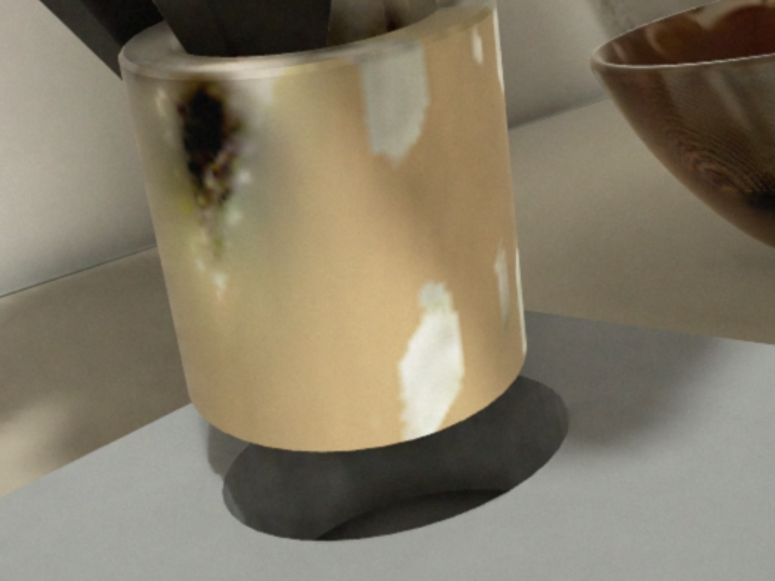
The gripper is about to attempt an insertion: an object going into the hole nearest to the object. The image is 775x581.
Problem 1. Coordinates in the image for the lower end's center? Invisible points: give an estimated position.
(354, 354)
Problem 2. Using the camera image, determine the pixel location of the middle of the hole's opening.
(392, 444)
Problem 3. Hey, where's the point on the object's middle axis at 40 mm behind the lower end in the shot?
(304, 21)
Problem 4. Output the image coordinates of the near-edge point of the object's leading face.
(374, 447)
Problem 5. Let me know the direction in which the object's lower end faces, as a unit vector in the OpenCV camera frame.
[0.15, 0.92, 0.35]
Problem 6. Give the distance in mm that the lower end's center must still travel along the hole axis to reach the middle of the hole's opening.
11 mm
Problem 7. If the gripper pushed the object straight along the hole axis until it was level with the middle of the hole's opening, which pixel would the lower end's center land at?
(377, 439)
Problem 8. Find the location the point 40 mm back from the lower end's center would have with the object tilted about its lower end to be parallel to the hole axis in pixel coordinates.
(265, 22)
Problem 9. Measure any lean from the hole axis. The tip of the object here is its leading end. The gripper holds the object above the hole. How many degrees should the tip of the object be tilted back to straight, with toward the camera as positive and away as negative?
+9°
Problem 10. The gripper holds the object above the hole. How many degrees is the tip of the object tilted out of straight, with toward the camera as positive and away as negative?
-9°
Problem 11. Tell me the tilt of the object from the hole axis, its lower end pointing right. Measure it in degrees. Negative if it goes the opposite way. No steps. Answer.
-6
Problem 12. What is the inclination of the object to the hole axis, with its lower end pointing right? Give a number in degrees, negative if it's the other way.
-6
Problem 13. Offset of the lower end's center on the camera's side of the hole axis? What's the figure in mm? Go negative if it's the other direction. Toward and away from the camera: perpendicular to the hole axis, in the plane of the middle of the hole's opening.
-2
